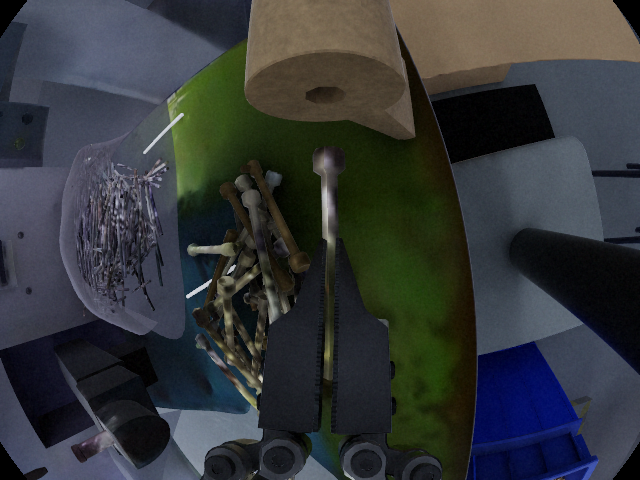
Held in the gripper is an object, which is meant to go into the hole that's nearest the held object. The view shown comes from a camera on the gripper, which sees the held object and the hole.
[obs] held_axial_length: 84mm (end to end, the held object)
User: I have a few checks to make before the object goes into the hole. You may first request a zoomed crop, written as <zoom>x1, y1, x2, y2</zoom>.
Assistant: <zoom>180, 0, 440, 260</zoom>
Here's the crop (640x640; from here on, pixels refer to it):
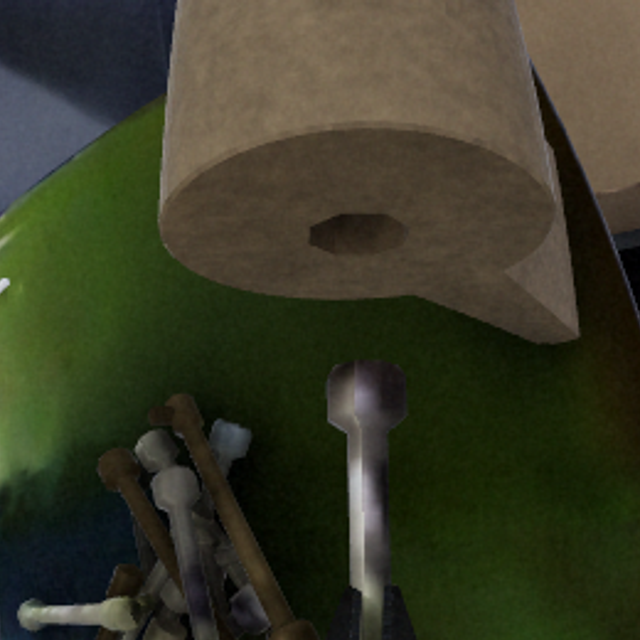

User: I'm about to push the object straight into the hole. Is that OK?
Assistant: Yes. It's lined up and straight, so slide it straight in.
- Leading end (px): [365, 368]
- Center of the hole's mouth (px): [358, 235]
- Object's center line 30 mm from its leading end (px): [370, 588]
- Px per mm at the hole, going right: 7.1
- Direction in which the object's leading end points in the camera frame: [-0.02, -1.00, -0.09]
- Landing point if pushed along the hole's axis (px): [358, 236]
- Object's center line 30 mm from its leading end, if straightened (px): [374, 588]
